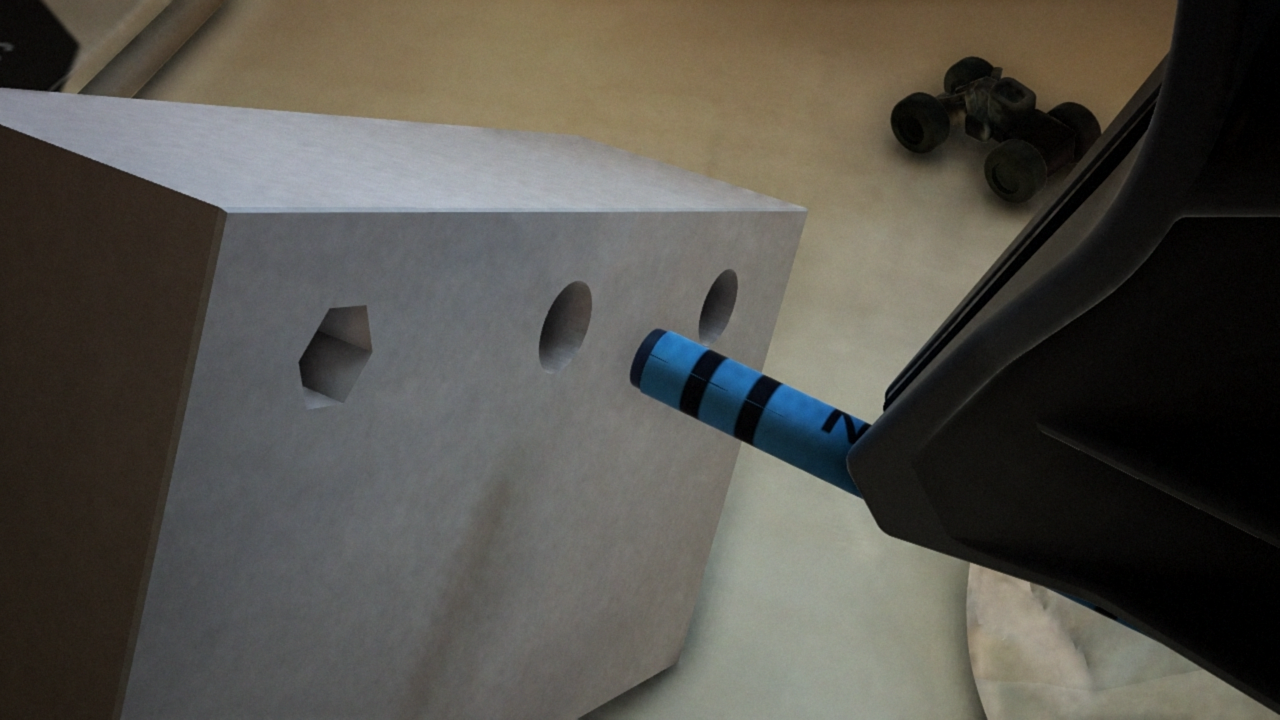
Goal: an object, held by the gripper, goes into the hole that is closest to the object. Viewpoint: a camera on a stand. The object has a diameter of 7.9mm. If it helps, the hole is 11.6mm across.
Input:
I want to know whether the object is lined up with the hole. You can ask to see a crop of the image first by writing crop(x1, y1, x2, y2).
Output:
crop(390, 130, 870, 610)
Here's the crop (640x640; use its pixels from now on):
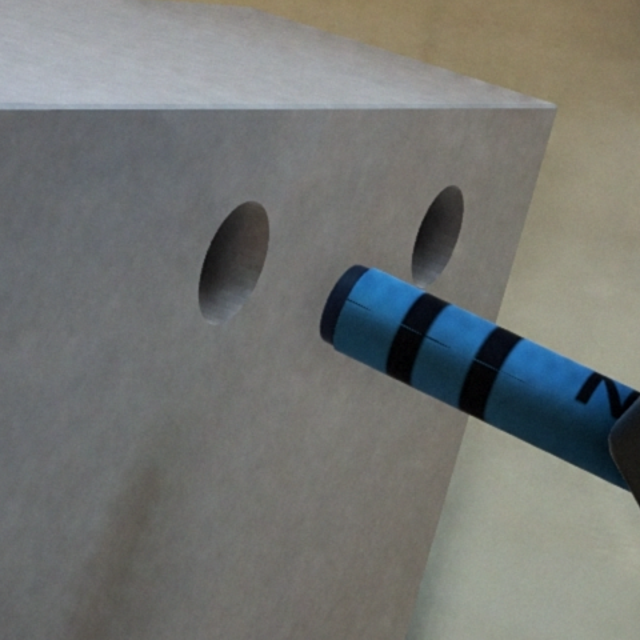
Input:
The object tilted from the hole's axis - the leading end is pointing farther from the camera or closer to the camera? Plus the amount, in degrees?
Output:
Closer, 7°
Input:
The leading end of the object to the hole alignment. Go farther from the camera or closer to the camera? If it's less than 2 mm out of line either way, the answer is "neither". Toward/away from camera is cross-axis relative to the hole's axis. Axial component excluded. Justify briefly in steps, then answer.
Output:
Leading end at (338, 301), hole at (234, 263)
Gap along the axis ≈ 10.8 mm
Pushed straight in, it lands at (233, 262)
Its miss has a component of 1.3 px closer to the camera
Scale that way ≈ 5.0 px/mm
Offset = 1.3 / 5.0 = 0.3 mm
=> neither
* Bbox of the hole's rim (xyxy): [198, 200, 269, 324]
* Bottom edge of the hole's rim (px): (211, 324)
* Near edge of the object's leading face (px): (326, 297)
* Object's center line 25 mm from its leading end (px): (597, 424)
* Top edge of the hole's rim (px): (257, 201)
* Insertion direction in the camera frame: [-0.86, -0.32, 0.40]
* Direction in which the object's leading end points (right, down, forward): [-0.86, -0.41, 0.29]
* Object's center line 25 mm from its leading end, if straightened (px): (599, 398)
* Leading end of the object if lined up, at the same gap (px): (339, 302)
